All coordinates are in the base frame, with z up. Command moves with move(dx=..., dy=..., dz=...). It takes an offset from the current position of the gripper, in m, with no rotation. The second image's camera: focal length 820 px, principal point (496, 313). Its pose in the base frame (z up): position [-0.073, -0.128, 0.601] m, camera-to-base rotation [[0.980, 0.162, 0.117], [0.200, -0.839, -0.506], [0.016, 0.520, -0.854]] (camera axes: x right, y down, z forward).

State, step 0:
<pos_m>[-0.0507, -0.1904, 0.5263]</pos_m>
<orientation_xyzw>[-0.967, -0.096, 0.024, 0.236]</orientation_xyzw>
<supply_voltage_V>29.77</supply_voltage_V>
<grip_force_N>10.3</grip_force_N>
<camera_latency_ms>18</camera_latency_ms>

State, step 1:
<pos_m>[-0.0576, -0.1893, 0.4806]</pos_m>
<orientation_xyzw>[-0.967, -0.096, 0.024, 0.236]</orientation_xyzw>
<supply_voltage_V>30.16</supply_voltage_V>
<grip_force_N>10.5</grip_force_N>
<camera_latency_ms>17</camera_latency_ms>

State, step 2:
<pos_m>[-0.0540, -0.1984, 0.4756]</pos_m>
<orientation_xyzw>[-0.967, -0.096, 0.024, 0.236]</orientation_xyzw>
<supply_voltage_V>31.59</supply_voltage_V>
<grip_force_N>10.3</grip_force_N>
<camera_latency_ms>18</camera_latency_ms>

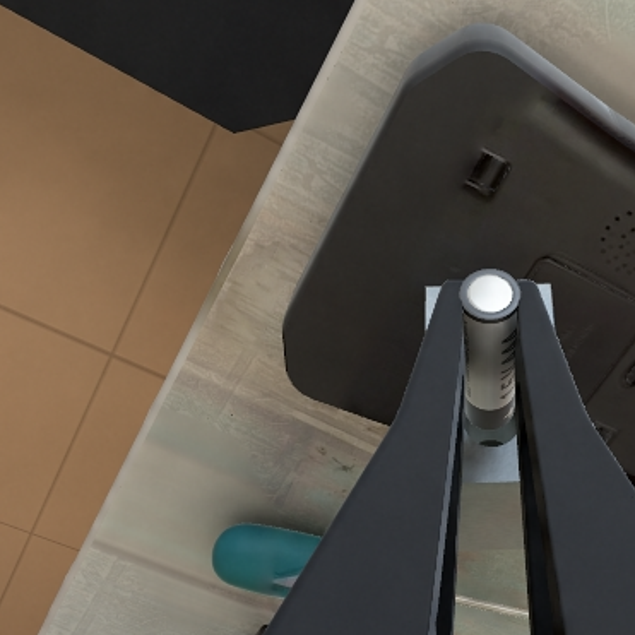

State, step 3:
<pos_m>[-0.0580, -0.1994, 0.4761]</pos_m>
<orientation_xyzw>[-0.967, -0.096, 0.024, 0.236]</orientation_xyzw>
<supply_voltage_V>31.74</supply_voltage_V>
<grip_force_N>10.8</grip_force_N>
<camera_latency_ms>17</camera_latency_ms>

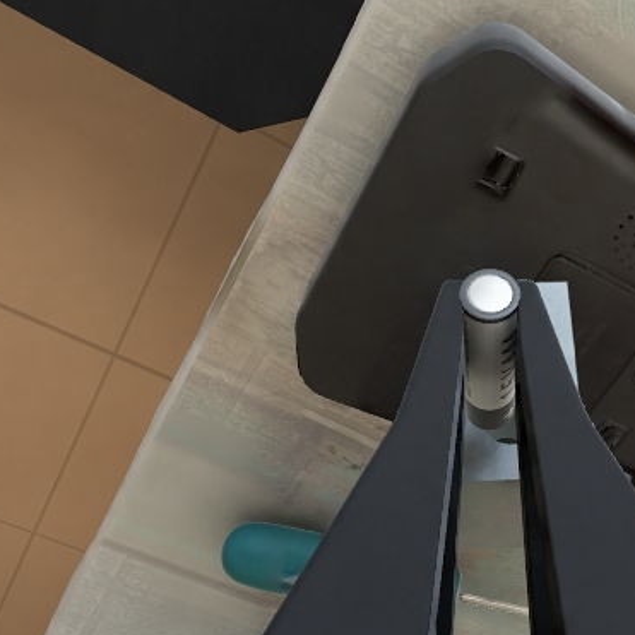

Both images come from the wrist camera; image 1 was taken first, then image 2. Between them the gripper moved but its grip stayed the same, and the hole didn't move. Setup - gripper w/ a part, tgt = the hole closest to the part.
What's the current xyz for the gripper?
[-0.0580, -0.1994, 0.4761]
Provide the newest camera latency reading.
17 ms
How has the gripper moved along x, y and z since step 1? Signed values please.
[-0.0004, -0.0101, -0.0045]
